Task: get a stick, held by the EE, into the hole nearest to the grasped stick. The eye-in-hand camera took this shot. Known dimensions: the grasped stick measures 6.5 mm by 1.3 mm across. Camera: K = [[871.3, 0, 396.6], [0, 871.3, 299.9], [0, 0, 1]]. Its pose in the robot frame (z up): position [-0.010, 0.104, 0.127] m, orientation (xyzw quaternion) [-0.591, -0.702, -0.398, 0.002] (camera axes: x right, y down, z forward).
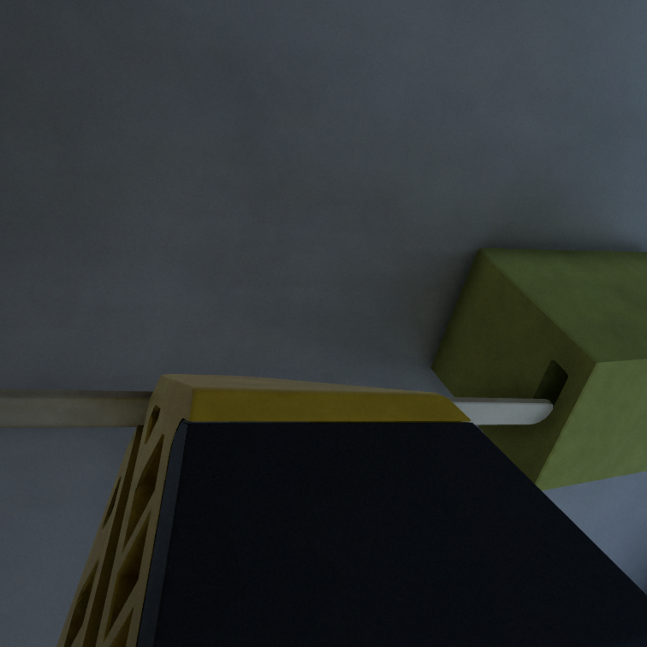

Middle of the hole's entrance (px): (550, 388)
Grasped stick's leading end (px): (548, 411)
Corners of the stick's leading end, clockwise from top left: (554, 399), (557, 405), (542, 423), (538, 418)
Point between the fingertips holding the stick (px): (187, 402)
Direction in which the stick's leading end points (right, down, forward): [0.80, 0.08, 0.60]
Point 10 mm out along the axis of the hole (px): (511, 392)
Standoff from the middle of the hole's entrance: 1.2 mm
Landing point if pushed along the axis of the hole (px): (552, 411)

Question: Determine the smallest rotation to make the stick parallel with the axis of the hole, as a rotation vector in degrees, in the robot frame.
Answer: [-1, 0, 6]

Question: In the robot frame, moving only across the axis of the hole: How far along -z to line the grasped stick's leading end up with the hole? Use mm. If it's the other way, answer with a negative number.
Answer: 3.1

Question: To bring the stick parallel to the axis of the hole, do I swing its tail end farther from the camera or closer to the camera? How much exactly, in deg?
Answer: 4 degrees farther

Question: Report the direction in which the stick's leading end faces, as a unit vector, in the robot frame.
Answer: [0.11, 0.99, 0.01]

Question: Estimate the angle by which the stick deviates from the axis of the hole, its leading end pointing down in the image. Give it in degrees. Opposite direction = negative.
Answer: 5

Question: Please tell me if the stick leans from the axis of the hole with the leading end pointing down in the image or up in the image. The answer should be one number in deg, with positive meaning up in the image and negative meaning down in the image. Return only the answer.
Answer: -5

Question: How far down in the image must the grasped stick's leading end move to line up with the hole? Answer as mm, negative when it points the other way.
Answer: -4.5

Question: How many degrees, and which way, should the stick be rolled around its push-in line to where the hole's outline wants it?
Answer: 10° counterclockwise.

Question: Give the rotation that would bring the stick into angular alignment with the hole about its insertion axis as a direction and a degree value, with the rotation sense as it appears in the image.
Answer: anticlockwise 10 deg
